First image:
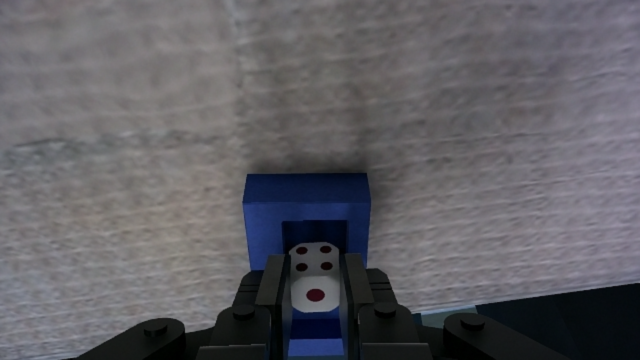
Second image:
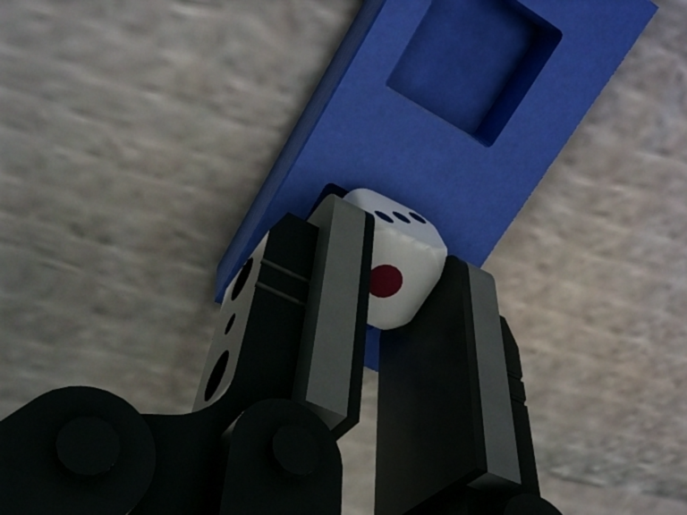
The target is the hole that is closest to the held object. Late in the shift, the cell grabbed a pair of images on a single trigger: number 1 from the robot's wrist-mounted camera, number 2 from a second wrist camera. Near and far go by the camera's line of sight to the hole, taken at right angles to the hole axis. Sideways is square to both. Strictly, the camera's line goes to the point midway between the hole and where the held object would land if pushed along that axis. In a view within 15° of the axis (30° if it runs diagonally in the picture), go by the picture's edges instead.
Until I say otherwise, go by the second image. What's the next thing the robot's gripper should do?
Swing the held object's back end 3° right, pivoting on its leading end. Shift the held object 4.6 mm left and 3.2 mm away from the camera. Then slide it straight in.
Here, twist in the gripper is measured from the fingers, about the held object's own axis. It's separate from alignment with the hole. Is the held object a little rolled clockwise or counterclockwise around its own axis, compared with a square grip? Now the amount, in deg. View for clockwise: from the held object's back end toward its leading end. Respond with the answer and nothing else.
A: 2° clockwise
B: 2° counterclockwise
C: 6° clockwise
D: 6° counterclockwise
B
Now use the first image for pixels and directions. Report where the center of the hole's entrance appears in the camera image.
(315, 245)
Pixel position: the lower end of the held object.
(314, 259)
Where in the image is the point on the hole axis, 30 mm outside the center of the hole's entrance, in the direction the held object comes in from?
(316, 319)
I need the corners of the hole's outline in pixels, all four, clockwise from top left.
(281, 220), (349, 219), (347, 267), (284, 268)
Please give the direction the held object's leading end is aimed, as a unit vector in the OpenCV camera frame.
[-0.03, -0.55, 0.83]
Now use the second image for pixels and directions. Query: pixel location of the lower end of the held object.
(369, 237)
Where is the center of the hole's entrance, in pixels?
(350, 260)
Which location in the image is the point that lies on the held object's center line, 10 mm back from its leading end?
(378, 263)
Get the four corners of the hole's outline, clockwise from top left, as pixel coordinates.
(328, 180), (433, 235), (370, 332), (266, 285)
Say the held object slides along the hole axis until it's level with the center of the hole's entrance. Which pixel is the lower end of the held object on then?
(368, 235)
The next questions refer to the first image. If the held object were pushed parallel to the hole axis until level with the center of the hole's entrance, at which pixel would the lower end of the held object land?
(314, 257)
